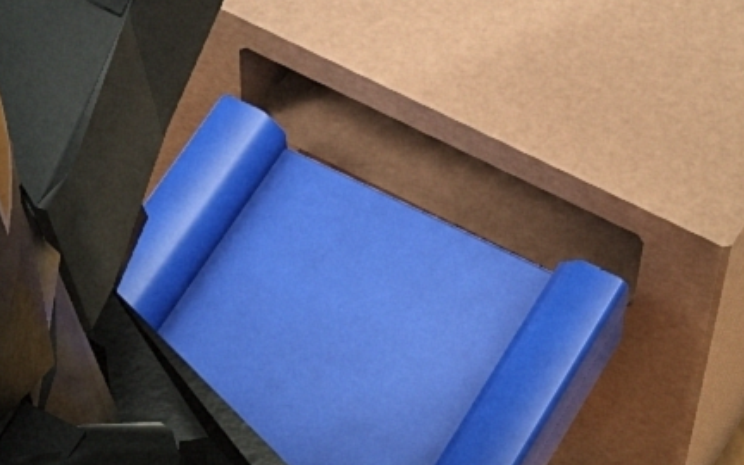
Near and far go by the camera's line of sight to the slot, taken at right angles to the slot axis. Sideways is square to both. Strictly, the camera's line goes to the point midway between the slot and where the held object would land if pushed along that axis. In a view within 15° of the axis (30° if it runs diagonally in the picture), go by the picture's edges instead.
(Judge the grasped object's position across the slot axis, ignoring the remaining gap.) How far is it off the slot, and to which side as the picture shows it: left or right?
2 mm to the right
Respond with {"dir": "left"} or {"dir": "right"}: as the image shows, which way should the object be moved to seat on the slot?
{"dir": "left"}
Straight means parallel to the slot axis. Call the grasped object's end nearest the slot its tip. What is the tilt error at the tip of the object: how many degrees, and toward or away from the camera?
6.6° toward the camera
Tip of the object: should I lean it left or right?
Right.
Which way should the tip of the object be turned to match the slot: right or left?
Right
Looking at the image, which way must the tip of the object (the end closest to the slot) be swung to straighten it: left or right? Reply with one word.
right
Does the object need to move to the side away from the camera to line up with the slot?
Yes
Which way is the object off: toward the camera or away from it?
Toward the camera, 2 mm.
